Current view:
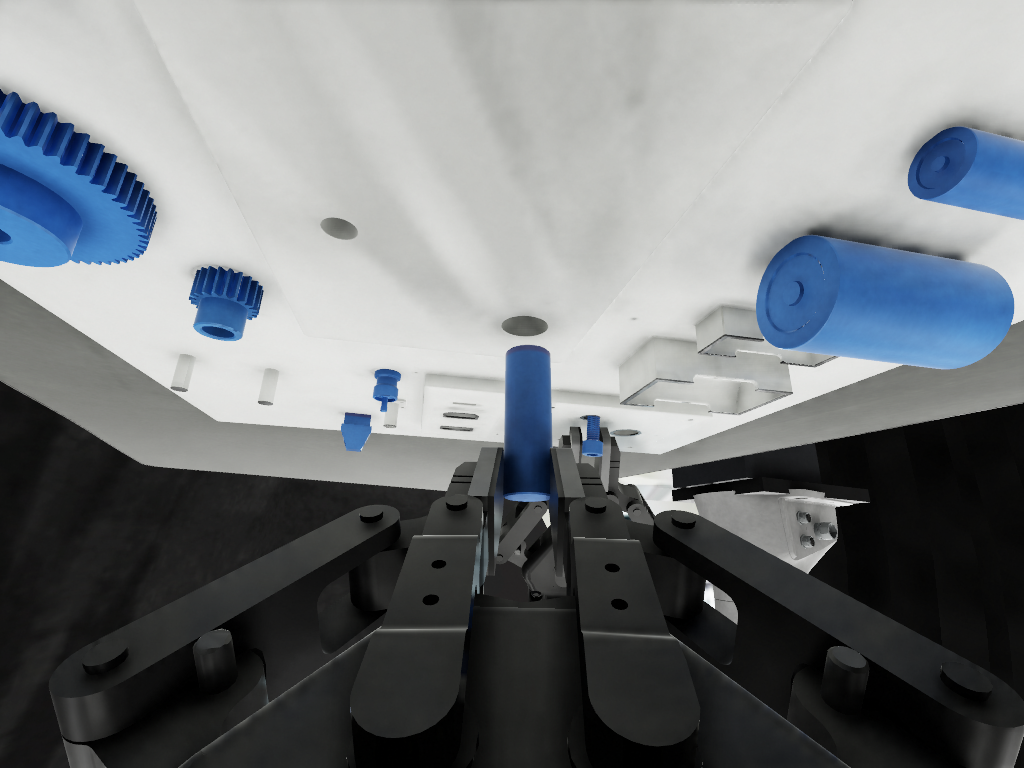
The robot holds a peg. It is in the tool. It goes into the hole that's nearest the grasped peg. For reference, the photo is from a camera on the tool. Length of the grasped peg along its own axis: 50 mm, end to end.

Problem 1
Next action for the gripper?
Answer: Swing the peg's back end 3° away from the camera, pivoting on its leading end. Move the peg 0.001 m left. Then guide it straight in.

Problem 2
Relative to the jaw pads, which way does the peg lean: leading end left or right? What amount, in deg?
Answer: 0°
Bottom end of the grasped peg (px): (527, 353)
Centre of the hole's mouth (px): (524, 326)
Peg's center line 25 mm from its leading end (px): (527, 421)
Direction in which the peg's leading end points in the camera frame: [0.01, -0.93, 0.37]
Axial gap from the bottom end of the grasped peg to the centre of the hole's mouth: 0.011 m
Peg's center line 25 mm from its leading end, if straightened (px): (526, 422)
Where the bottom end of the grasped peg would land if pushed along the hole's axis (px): (528, 326)
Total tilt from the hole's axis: 3°
